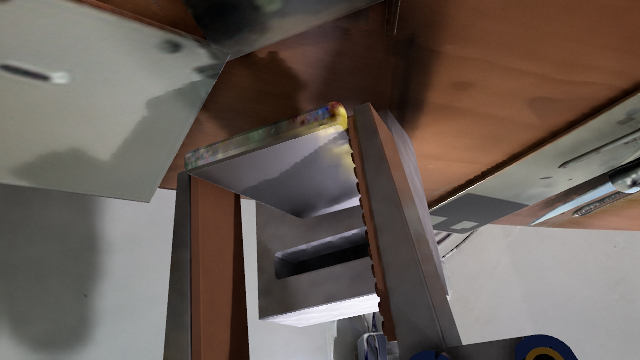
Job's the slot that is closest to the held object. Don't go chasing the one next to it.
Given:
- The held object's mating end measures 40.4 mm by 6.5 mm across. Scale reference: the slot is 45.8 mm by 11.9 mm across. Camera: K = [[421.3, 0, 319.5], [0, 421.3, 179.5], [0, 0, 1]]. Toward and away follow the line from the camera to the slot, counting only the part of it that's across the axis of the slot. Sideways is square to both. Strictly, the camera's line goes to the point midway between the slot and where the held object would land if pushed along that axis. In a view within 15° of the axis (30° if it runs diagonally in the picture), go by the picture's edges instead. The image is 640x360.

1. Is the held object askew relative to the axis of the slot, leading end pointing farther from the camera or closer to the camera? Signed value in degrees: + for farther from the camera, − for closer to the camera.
9
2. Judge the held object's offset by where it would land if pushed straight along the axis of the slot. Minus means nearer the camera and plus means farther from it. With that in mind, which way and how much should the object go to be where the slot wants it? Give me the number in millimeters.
+1 mm
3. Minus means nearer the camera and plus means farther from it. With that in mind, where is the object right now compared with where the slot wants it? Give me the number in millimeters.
-1 mm
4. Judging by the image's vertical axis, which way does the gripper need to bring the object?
Down
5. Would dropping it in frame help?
Yes
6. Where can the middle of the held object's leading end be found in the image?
(344, 202)
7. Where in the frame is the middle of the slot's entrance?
(320, 254)
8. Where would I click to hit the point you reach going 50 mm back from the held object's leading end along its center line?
(284, 158)
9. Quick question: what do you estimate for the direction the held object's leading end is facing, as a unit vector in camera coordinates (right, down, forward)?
[0.39, 0.30, 0.87]
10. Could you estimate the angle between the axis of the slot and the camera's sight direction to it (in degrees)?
33°
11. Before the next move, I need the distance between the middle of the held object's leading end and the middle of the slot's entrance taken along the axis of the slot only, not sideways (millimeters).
5 mm
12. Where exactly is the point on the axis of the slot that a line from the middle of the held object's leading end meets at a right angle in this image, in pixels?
(314, 251)
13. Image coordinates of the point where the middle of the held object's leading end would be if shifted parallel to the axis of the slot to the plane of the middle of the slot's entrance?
(349, 206)
